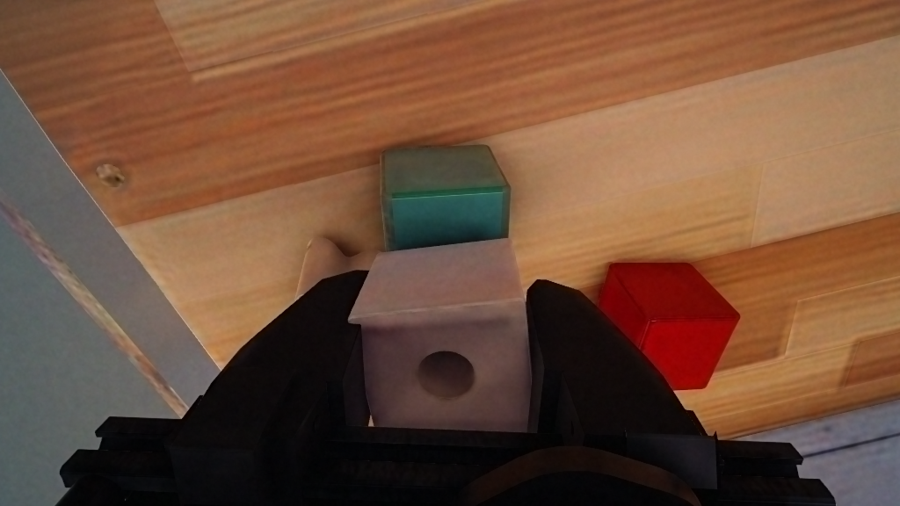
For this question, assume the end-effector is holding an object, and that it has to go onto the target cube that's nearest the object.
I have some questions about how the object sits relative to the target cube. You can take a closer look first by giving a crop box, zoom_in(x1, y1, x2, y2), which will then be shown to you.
zoom_in(260, 120, 610, 470)
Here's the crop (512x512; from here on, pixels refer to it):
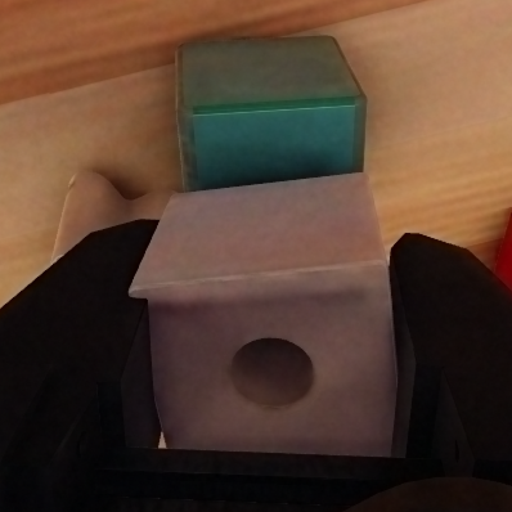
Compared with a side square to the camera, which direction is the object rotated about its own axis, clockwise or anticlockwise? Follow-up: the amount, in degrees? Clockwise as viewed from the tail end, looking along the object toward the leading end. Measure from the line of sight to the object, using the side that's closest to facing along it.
Anticlockwise, 11.1°
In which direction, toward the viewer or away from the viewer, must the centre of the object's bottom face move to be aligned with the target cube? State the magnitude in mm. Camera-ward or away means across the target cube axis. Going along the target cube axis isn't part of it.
Toward, 9.1 mm
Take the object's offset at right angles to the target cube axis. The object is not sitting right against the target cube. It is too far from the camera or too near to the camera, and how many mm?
Too far from the camera, by 9.1 mm.
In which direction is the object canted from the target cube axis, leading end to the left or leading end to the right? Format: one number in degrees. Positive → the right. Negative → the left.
7.1
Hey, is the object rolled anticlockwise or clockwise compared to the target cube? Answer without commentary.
Anticlockwise
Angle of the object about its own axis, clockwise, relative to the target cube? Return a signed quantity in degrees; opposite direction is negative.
-6.8
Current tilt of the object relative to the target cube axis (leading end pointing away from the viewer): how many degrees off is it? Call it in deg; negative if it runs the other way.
10.6
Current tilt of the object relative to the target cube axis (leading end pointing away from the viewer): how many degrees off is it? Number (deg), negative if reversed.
10.6
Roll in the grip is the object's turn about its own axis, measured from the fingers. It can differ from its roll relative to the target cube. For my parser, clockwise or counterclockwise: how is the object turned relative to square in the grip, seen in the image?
counterclockwise
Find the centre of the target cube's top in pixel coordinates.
[275, 187]
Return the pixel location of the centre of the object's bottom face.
[280, 265]
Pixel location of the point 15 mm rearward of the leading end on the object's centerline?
[276, 318]
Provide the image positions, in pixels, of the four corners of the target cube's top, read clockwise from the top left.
[177, 110], [369, 98], [360, 253], [192, 267]
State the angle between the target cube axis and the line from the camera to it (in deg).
32.6°
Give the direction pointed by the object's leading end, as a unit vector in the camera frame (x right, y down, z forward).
[0.04, -0.40, 0.92]
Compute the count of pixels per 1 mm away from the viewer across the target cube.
5.2
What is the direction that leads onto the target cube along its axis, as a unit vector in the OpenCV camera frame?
[-0.12, -0.53, 0.84]
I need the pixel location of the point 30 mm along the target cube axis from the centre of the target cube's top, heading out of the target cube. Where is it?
[303, 312]
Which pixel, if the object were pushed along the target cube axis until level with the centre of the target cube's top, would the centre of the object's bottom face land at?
[274, 234]
